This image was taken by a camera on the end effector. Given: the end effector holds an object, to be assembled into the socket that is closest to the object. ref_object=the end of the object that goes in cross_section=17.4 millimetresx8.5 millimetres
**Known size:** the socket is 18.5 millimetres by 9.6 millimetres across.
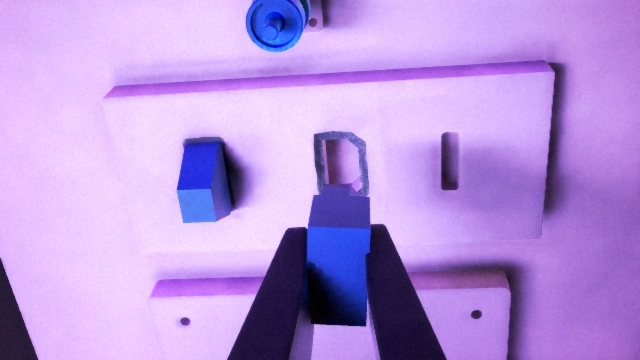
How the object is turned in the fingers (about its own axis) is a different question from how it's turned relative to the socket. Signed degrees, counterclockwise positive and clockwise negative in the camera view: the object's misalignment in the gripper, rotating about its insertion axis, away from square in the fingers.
-5°

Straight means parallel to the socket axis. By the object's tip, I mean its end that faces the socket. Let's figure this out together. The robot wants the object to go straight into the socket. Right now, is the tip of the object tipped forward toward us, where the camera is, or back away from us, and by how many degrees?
Back away from us, 7 degrees.

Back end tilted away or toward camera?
toward

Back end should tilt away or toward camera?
away

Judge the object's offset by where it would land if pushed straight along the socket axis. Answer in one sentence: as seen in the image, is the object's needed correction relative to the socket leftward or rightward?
Its needed correction is leftward.

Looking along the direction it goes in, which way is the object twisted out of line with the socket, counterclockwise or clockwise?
It's twisted 5° clockwise out of line.

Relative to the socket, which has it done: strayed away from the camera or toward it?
toward

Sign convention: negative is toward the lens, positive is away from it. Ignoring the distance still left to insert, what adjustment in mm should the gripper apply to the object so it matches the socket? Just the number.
4.9

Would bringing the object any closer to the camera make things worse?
Yes
